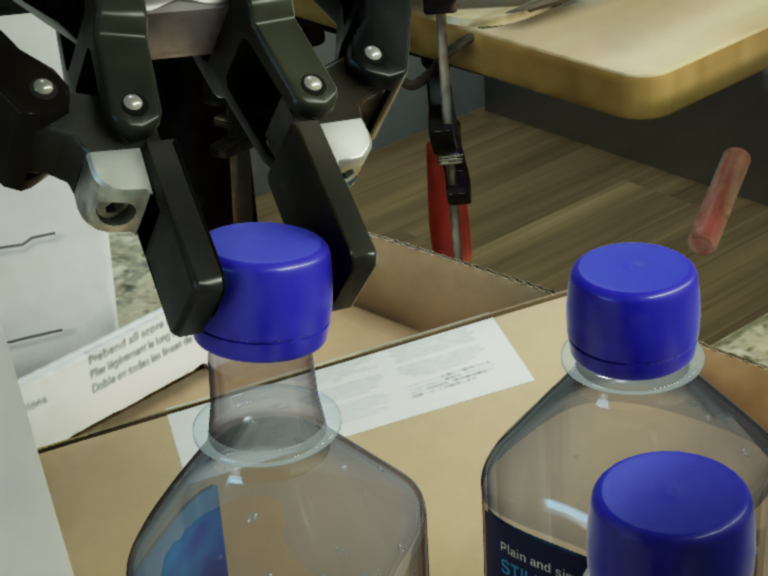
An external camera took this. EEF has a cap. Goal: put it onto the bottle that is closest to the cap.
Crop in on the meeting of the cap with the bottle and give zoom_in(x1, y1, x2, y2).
zoom_in(200, 220, 460, 480)
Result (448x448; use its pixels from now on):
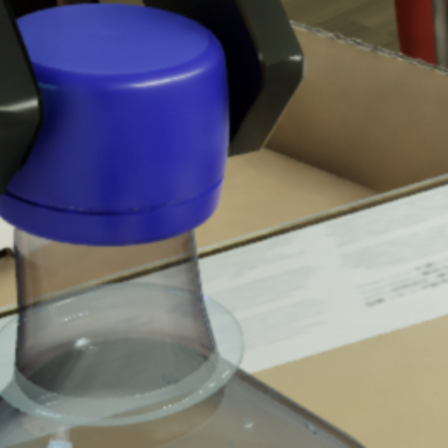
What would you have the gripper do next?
Swing the cap's back end 6° left and 5° closer to the camera, pivoting on its lower end. Shift the cap 2 mm farther from the camera. Then push it straight on.
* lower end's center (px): (104, 201)
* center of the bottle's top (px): (103, 226)
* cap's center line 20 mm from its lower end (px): (106, 51)
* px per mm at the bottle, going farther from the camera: 3.9
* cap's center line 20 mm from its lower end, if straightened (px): (89, 58)
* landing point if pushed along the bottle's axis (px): (107, 231)
